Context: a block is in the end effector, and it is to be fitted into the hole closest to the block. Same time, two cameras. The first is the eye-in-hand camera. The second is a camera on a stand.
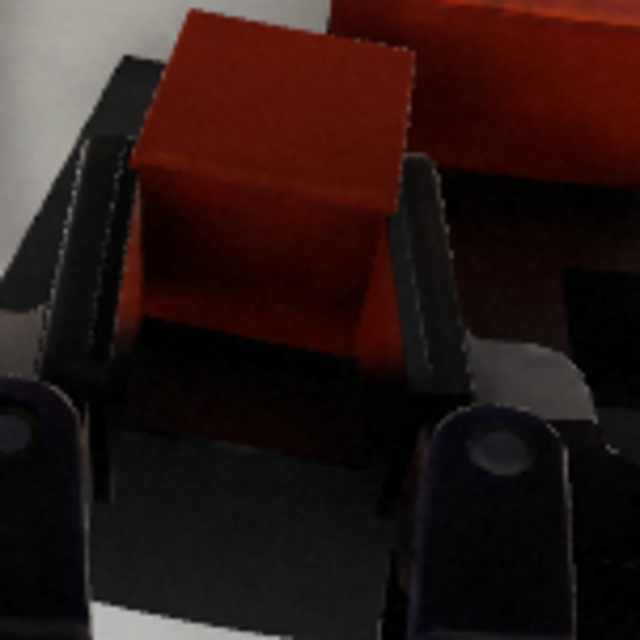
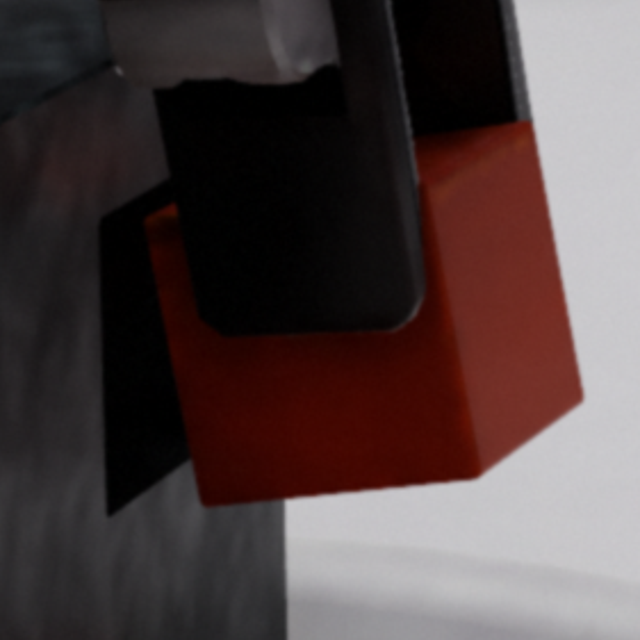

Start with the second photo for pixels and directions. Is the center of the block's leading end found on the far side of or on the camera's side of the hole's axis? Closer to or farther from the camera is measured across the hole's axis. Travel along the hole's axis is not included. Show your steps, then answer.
The second photo: leading end at (231, 327), hole at (163, 330)
The first photo: leading end at (260, 255), hole at (241, 289)
Let g be the gap along the axis, d the offset away from the second photo's camera, and s the offset downward in the second photo
s ≈ -0.8 mm
In the second photo it looks 6.4 mm out along the axis: 0.93 g + 0.37 d = 6.4
In the first photo it looks 1.8 mm across the axis (right is positive): -0.93 d + 0.36 s = 1.8
Solving: g = 7.8 mm, d = -2.2 mm
Answer: Camera's side

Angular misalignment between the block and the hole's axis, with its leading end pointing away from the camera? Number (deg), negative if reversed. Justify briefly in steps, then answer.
If it were straight, the block would be seen about 69° from end-on
It's seen about 65° from end-on
Its back end leans 69 - 65 = 4° towards the camera, so its leading end points away from the camera
Answer: +4

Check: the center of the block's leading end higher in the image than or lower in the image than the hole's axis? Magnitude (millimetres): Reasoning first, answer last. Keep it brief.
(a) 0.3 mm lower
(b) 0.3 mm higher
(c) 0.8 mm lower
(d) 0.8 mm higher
Leading end at (231, 327), hole at (163, 330)
Gap along the axis ≈ 7.8 mm
Pushed straight in, it lands at (155, 321)
Its miss has a component of 8.0 px up in the image
Scale that way ≈ 10.49 px/mm
Offset = 8.0 / 10.49 = 0.8 mm
Answer: d

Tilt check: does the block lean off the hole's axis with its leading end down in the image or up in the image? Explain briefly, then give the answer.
Leading end at (231, 327)
20 mm back along its center line: (424, 305)
If it were straight, that would be at (430, 344)
The difference has a component of 38.0 px up in the image
At about 10.73 px/mm, that's 38.0 / 10.73 = 3.5 mm
Its back end leans asin(3.5 / 20) = 10° that way, so its leading end points down in the image
Answer: Down

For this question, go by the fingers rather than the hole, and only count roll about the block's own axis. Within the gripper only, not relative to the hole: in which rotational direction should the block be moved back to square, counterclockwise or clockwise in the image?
Counterclockwise

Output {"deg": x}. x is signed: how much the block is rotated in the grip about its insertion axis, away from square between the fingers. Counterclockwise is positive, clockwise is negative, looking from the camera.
{"deg": -9}

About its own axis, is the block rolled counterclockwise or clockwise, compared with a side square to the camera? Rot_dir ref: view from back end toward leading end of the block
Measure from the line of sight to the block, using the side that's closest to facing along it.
Counterclockwise

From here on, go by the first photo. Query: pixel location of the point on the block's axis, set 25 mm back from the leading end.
(280, 122)

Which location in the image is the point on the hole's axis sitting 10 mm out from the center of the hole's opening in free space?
(248, 234)

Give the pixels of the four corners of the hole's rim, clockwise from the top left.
(157, 209), (359, 243), (342, 380), (106, 338)

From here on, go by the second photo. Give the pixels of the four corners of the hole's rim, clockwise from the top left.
(98, 219), (218, 148), (224, 434), (106, 519)

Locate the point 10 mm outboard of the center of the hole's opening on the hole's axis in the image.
(261, 338)

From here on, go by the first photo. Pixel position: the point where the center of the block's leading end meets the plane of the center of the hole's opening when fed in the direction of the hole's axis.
(254, 298)

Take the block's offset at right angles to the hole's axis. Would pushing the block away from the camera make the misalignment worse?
No
